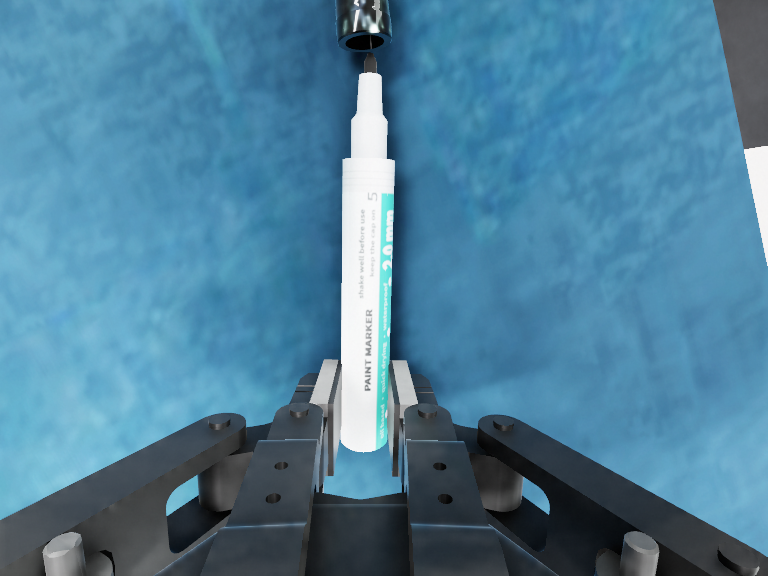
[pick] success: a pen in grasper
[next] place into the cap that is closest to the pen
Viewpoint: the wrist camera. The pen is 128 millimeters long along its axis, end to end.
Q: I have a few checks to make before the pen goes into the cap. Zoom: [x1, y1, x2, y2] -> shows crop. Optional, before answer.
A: [310, 0, 440, 130]
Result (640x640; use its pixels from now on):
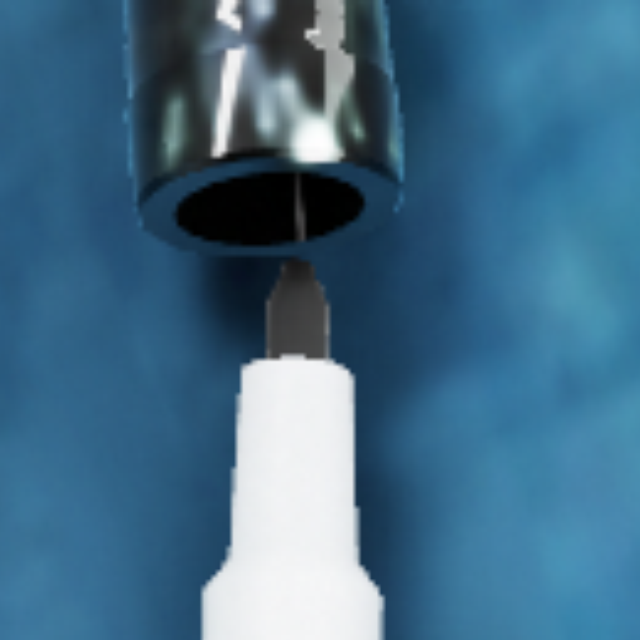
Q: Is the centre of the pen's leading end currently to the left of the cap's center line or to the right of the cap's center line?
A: right
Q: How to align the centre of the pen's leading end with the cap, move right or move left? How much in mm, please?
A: 1.5 mm left
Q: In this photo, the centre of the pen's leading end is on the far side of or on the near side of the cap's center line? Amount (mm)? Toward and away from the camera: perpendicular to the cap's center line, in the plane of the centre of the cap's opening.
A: 1.8 mm to the far side
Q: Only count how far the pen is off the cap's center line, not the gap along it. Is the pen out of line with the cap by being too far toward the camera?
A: No
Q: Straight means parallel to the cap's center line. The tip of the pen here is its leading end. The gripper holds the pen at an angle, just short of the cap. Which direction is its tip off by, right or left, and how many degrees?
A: Right, 6 degrees
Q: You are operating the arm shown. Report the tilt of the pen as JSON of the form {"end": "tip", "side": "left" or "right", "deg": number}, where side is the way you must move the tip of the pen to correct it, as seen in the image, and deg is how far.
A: {"end": "tip", "side": "left", "deg": 6}
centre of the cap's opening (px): [269, 210]
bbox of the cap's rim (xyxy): [175, 171, 364, 245]
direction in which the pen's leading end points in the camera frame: [0.02, -0.98, -0.17]
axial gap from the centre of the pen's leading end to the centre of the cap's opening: 2.4 mm
